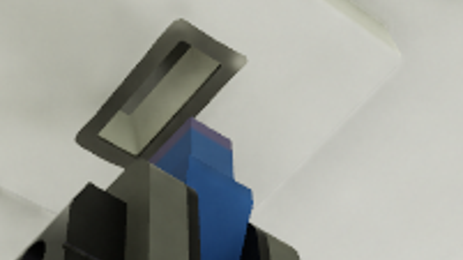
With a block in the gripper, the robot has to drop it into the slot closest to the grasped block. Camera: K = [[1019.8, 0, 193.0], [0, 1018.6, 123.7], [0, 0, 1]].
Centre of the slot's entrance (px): (158, 101)
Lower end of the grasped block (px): (168, 172)
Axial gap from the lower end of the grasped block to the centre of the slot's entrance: 13.2 mm
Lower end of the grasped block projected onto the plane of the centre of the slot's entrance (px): (155, 113)

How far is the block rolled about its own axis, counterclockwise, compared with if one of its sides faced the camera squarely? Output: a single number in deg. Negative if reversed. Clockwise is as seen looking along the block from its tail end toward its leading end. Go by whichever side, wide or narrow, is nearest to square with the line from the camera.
-36

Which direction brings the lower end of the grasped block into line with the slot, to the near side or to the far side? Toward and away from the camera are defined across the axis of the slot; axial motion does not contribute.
Near side

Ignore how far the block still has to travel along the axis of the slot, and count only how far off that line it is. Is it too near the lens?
No
